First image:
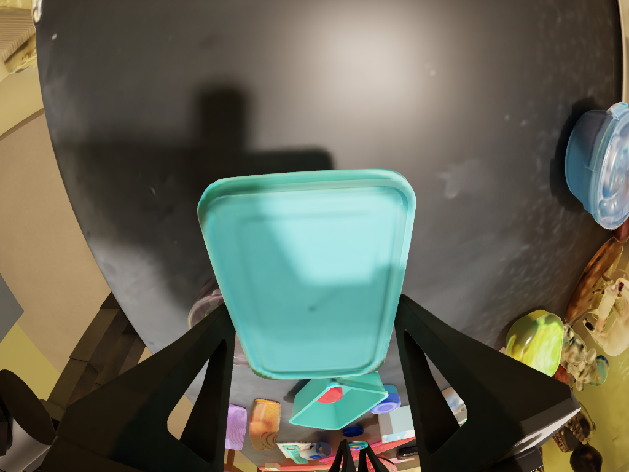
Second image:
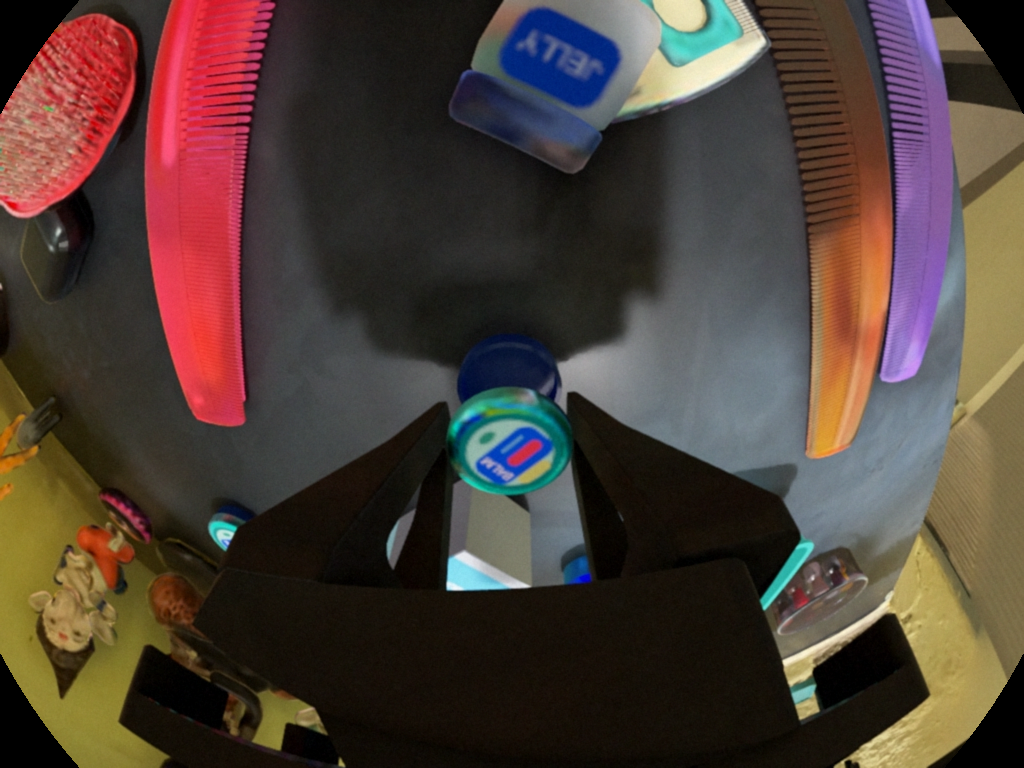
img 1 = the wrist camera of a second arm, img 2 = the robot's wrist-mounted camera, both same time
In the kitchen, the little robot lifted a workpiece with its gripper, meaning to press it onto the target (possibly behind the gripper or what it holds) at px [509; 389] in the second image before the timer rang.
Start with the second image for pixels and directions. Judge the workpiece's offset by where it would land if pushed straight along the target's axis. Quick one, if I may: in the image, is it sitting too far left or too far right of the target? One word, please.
right
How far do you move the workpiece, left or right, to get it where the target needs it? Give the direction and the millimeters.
0.6 mm left
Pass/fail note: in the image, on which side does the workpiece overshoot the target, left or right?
Right
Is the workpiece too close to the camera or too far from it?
Too far
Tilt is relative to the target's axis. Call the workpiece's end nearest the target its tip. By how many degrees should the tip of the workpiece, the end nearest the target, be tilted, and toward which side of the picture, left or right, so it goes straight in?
2° to the right
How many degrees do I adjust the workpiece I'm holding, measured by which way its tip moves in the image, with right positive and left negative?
2°
